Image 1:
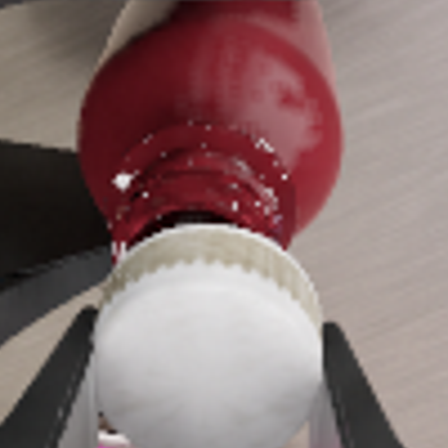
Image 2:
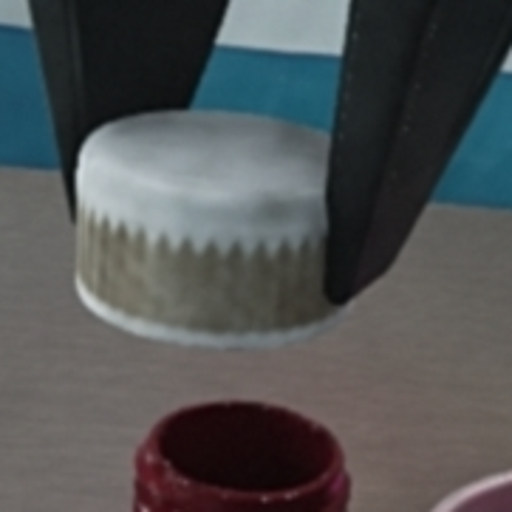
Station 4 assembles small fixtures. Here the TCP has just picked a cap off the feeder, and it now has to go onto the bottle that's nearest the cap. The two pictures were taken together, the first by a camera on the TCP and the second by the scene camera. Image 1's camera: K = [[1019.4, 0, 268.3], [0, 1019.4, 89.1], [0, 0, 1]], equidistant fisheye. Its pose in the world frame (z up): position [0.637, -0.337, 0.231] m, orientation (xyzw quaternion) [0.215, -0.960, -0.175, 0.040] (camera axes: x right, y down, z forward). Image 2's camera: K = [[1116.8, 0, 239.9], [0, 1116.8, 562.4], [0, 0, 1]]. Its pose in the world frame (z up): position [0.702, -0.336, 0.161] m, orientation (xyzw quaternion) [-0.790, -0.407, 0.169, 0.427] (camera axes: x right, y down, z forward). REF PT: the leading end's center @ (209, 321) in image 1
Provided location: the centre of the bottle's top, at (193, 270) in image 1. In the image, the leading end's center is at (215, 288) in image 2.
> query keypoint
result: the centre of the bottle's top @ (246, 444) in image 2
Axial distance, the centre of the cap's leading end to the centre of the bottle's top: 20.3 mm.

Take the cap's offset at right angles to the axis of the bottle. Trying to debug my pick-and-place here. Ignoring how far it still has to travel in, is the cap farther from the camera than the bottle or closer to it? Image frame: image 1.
Closer
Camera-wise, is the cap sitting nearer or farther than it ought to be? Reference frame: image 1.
nearer
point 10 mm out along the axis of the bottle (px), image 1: (189, 304)
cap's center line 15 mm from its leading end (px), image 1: (203, 384)
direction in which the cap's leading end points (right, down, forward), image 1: [0.00, -0.33, 0.94]
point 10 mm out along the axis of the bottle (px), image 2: (253, 370)
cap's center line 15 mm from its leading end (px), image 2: (224, 149)
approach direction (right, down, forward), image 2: [-0.08, 0.81, 0.58]
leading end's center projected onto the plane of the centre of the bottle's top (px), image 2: (204, 449)
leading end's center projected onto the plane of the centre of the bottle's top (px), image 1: (216, 248)
